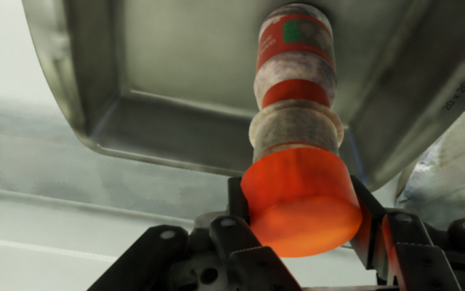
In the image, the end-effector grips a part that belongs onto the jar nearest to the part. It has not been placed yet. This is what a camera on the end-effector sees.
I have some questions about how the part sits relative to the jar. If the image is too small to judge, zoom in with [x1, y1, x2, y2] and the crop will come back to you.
[180, 50, 410, 280]
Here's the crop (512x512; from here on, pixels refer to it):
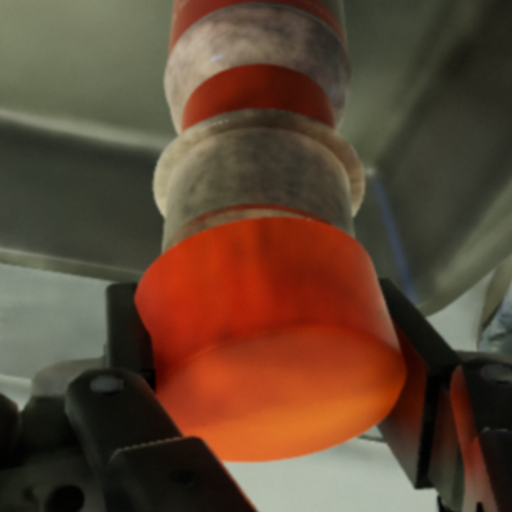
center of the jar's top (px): (257, 270)
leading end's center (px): (252, 294)
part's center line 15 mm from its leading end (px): (267, 365)
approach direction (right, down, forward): [0.10, -0.73, 0.68]
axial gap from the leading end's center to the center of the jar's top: 13.0 mm
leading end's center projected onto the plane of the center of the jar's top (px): (252, 241)

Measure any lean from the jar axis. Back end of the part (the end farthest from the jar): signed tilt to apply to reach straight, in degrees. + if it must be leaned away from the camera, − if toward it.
-2°

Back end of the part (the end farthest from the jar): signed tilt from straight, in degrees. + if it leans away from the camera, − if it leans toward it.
2°

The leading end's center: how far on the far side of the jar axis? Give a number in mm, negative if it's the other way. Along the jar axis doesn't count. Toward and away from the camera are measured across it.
-8.9

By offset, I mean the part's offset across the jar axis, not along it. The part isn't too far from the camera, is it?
No, it isn't.
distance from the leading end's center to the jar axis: 8.9 mm
